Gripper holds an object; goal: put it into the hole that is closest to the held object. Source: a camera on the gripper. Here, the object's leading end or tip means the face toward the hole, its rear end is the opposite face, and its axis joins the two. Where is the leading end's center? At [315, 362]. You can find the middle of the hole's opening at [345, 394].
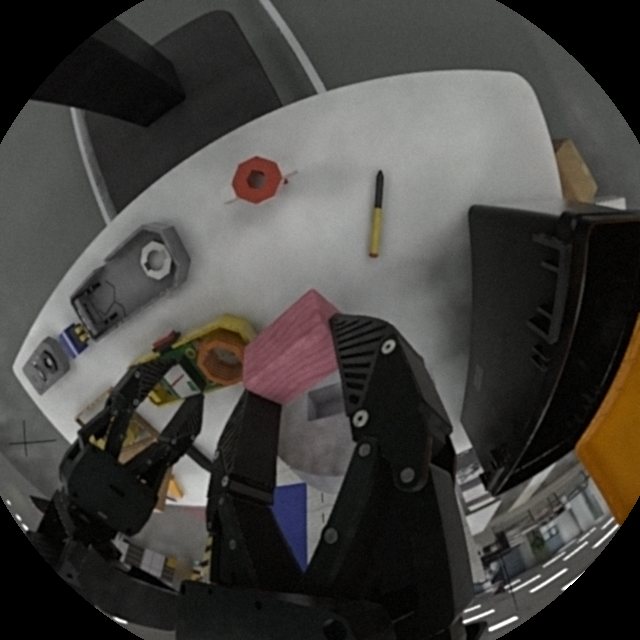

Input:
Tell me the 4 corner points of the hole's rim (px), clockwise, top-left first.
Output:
[307, 391], [378, 368], [389, 396], [307, 422]
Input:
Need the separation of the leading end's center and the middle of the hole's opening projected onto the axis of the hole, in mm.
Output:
50.4 mm
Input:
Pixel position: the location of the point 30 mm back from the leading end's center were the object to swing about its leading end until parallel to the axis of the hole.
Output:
[296, 324]
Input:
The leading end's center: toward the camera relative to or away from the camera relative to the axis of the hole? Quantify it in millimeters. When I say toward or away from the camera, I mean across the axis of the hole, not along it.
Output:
toward, 14.7 mm
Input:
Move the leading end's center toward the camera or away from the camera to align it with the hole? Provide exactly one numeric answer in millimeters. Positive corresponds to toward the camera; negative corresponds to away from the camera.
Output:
-14.7
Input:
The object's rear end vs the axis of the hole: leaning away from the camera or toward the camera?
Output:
toward
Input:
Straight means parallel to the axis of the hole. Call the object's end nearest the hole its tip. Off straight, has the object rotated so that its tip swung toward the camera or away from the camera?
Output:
Away from the camera
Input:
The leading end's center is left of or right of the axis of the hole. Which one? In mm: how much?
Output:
left, 8.9 mm
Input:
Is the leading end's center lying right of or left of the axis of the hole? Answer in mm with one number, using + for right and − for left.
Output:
-8.9
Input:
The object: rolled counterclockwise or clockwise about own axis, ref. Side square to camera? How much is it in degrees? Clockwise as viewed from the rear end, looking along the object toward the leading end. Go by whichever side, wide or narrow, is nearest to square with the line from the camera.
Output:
clockwise, 33.9°
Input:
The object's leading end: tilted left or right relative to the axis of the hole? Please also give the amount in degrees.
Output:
right, 24.1°
